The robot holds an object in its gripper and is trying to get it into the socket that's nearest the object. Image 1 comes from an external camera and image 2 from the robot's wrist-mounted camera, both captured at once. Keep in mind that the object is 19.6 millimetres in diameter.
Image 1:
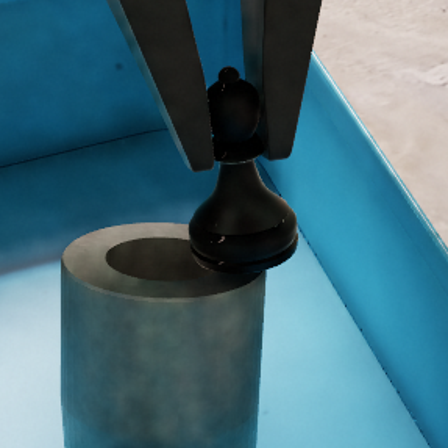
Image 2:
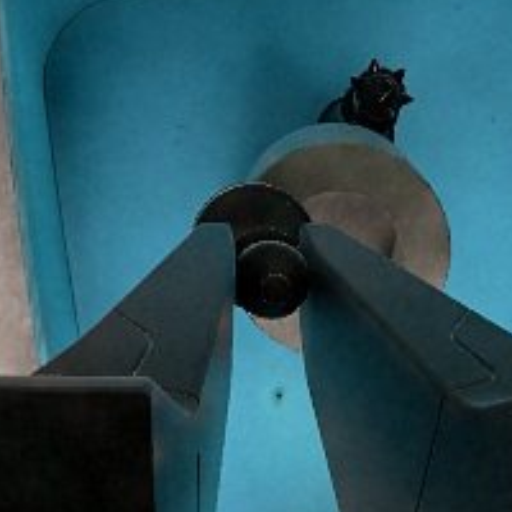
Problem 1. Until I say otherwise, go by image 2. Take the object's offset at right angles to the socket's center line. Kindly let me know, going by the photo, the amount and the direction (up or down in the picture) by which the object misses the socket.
Up, 2.5 mm

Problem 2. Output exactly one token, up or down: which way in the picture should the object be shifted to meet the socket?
down

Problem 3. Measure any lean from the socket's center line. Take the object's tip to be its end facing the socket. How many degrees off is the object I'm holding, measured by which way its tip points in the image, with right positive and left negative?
-9°

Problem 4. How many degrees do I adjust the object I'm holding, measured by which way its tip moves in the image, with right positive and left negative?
9°

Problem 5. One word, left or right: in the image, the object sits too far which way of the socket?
left

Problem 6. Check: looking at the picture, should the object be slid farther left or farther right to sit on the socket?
Farther right

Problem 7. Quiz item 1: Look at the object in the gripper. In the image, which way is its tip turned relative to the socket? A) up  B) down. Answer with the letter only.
B

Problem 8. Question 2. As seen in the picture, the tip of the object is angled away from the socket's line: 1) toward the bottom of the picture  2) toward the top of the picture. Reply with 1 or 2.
1

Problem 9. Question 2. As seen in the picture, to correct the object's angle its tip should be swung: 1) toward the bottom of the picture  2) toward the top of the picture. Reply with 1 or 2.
2
